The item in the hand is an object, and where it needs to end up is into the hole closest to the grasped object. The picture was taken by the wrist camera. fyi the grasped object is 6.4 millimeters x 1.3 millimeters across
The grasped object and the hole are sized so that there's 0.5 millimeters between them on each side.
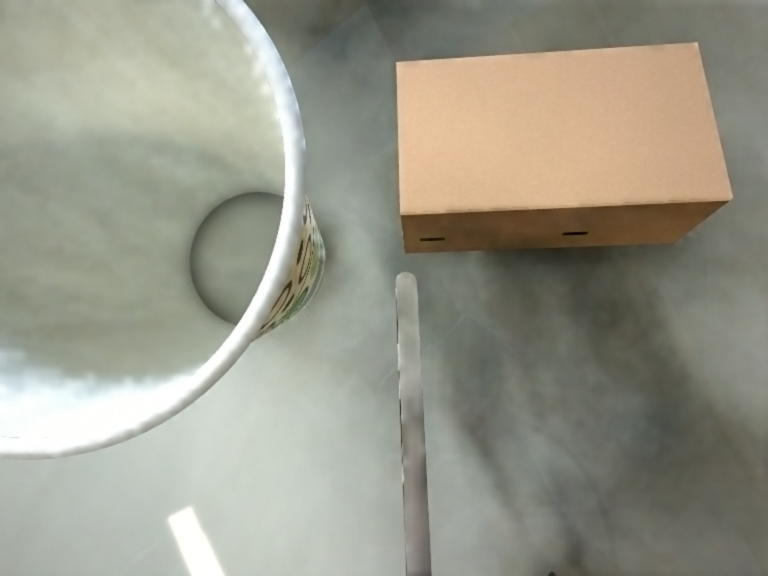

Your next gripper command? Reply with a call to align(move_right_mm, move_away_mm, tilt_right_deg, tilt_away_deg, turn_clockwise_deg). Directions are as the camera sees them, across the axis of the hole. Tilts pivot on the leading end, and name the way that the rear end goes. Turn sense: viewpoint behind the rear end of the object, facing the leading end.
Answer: align(8.2, -0.1, -1, 1, -17)
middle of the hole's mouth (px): (432, 239)
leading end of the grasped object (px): (405, 272)
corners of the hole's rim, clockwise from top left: (419, 238), (445, 237), (444, 240), (419, 241)
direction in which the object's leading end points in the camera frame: [-0.03, -0.96, 0.29]
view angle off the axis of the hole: 68°
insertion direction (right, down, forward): [-0.01, -0.96, 0.28]
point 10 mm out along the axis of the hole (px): (433, 271)
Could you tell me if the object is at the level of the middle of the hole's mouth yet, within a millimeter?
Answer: no
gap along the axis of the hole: 9.9 mm
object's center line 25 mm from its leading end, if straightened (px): (408, 357)
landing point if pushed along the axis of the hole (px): (404, 240)
